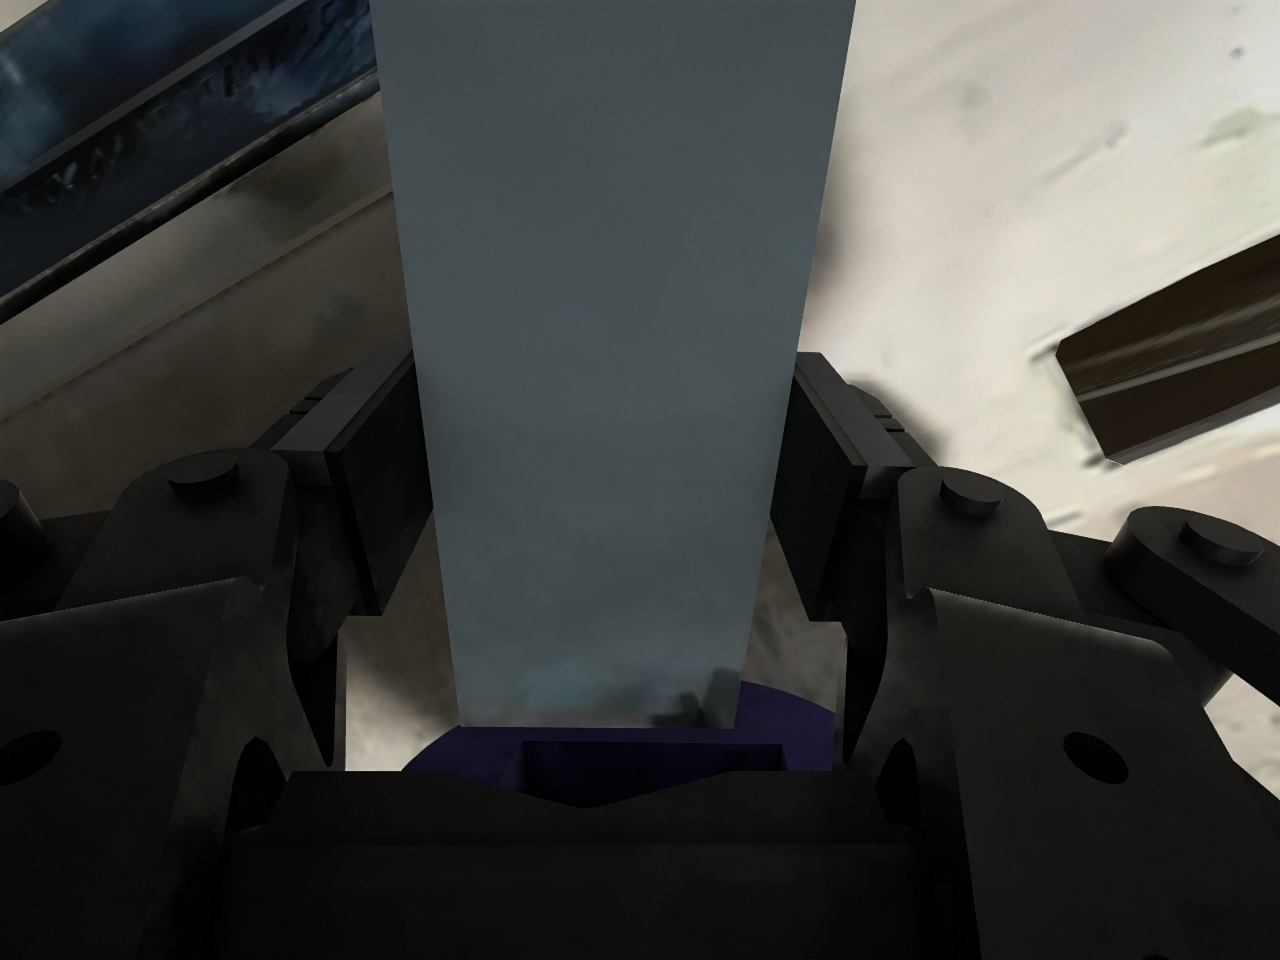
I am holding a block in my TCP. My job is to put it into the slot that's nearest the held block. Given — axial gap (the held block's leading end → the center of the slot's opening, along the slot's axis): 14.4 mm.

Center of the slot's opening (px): (643, 773)
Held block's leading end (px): (600, 688)
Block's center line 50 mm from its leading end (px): (605, 462)
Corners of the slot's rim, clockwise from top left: (523, 740), (781, 744), (799, 815), (483, 807)
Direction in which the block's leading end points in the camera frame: [-0.05, 0.89, 0.45]
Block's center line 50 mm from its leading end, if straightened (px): (587, 438)
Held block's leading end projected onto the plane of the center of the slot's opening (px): (603, 758)

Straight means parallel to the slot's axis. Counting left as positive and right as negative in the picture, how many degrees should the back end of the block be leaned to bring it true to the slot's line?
4°

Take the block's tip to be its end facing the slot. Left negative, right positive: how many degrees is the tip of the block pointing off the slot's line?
-4°

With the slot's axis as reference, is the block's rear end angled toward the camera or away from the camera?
Toward

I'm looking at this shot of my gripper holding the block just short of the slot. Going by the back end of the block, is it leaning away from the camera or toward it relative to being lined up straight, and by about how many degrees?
Toward the camera, 23°

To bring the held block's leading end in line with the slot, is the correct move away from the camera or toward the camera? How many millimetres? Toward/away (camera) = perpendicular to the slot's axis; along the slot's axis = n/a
Toward, 6.5 mm

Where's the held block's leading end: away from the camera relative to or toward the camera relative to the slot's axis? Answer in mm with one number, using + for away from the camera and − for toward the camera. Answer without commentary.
6.5

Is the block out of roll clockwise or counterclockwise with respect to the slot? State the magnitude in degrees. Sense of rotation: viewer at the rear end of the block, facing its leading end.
Counterclockwise, 8°

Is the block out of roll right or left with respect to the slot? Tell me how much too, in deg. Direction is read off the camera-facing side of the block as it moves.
Right, 8°
